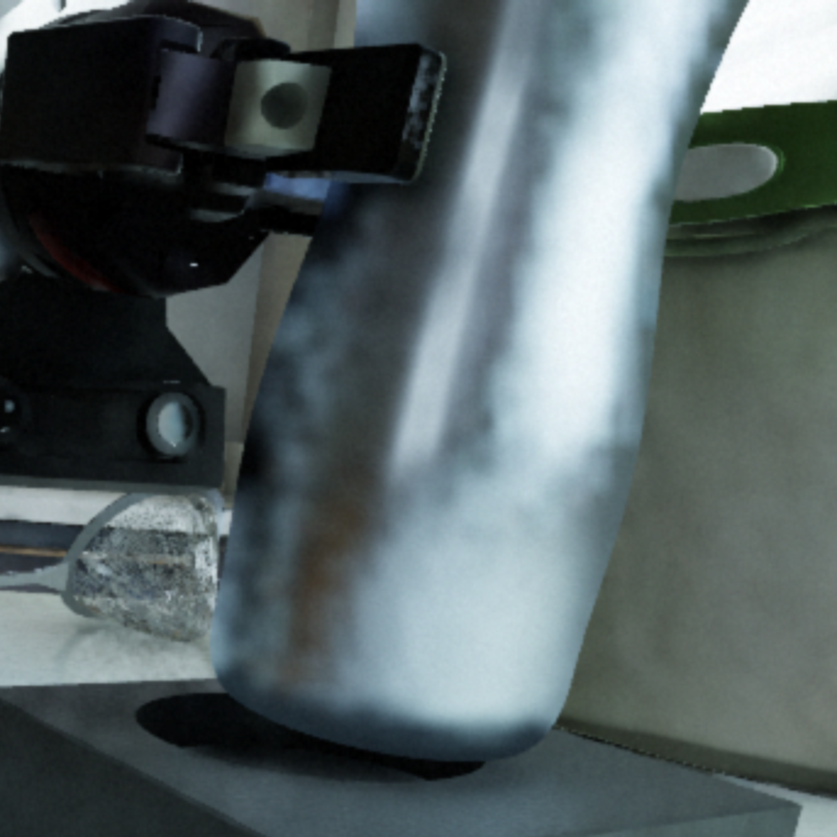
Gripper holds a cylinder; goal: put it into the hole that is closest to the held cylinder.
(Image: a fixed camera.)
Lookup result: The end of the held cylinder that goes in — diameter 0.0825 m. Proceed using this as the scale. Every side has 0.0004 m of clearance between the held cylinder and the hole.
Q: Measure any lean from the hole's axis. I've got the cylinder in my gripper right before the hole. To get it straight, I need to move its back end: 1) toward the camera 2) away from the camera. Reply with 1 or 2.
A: 2
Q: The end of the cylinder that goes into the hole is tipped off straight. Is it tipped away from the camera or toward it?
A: away
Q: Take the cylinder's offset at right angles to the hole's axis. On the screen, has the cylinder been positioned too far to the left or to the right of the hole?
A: It has been positioned too far to the right.
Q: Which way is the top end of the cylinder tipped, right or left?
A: It's tipped right.
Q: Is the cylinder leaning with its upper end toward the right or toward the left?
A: Its upper end is leaning toward the right.
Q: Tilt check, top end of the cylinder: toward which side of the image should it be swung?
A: Left
